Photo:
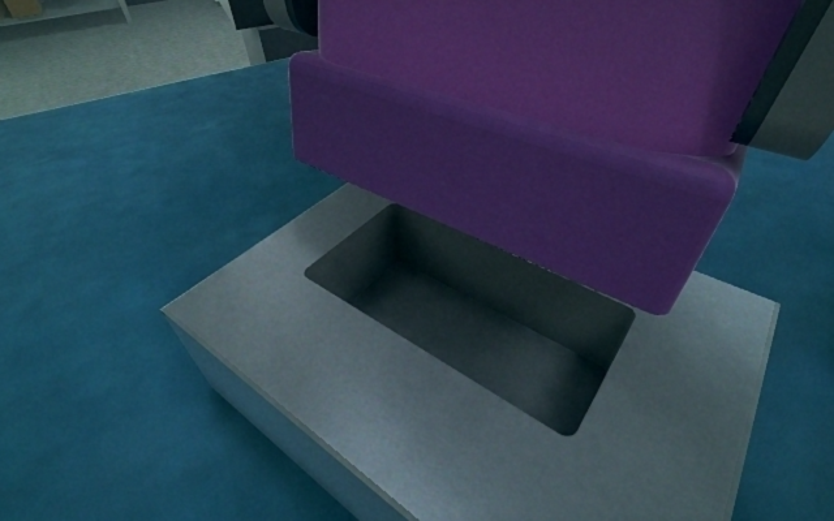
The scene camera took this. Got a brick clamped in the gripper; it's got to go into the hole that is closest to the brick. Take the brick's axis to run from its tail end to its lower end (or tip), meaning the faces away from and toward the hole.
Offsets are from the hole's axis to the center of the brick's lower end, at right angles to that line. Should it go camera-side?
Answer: No.
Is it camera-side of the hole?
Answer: Yes.
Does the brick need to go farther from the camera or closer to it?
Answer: Farther from the camera, by 2.5 mm.
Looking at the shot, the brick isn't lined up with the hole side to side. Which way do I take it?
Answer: Left
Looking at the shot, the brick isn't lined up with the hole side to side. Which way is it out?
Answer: Right
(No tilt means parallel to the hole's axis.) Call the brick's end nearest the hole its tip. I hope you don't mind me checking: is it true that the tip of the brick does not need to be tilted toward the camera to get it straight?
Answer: Yes
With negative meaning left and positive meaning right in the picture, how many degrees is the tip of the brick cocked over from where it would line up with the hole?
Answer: -6°
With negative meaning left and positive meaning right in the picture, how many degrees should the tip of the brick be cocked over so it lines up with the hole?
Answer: 6°
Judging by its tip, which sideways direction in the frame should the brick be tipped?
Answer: Right
